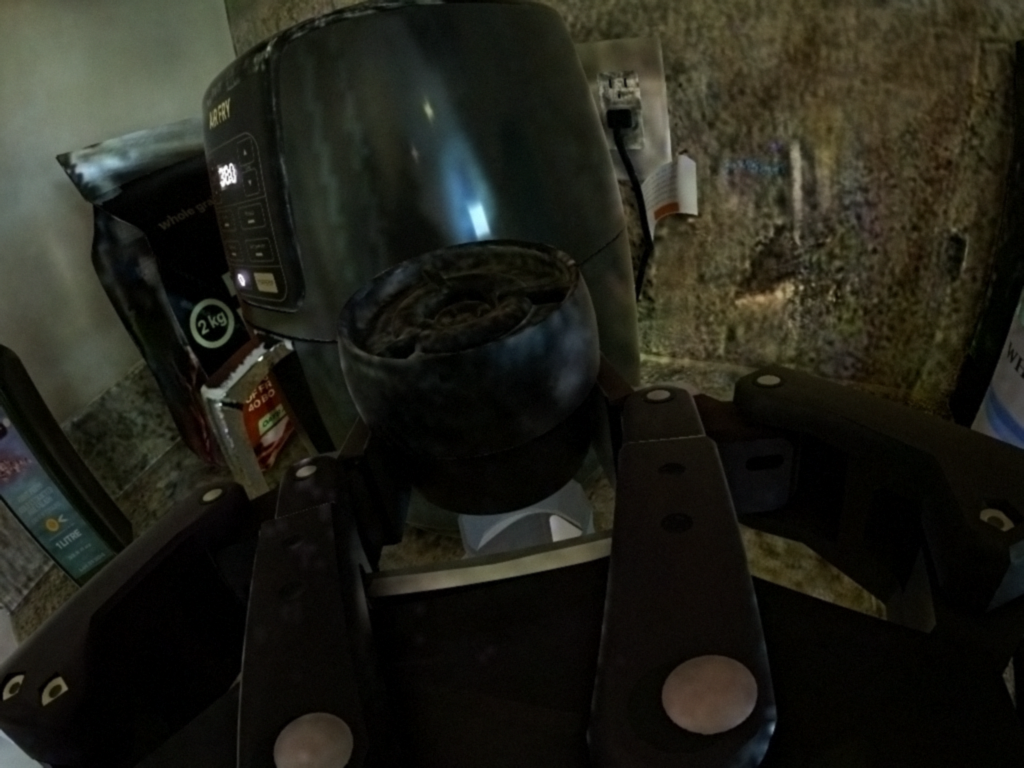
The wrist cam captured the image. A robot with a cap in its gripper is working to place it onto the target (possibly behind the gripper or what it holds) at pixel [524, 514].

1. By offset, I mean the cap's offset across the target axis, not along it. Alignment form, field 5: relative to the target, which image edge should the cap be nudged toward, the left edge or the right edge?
Right edge
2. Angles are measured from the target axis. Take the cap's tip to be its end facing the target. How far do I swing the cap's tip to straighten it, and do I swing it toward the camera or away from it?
3.2°, toward the camera
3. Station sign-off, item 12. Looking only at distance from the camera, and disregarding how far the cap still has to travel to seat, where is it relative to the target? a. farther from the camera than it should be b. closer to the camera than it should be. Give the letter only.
b
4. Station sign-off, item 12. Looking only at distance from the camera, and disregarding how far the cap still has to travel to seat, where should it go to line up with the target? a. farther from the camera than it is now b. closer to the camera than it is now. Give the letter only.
a
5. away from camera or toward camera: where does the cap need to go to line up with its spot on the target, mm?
away from camera, 5 mm
